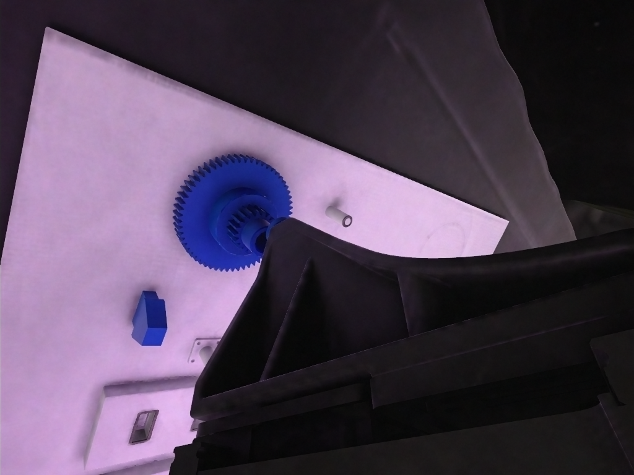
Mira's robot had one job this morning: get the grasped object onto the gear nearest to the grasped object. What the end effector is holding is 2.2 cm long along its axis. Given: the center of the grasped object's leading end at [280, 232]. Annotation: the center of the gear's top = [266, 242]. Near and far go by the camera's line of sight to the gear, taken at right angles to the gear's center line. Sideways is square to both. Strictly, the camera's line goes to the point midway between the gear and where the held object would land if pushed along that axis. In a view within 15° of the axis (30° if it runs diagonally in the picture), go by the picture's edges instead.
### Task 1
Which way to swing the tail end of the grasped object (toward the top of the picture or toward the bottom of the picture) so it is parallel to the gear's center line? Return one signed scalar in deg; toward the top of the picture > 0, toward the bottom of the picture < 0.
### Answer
0
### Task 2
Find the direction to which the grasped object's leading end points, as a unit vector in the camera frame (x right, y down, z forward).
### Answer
[-0.51, -0.35, 0.78]
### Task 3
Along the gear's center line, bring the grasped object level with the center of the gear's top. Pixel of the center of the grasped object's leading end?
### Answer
[278, 230]
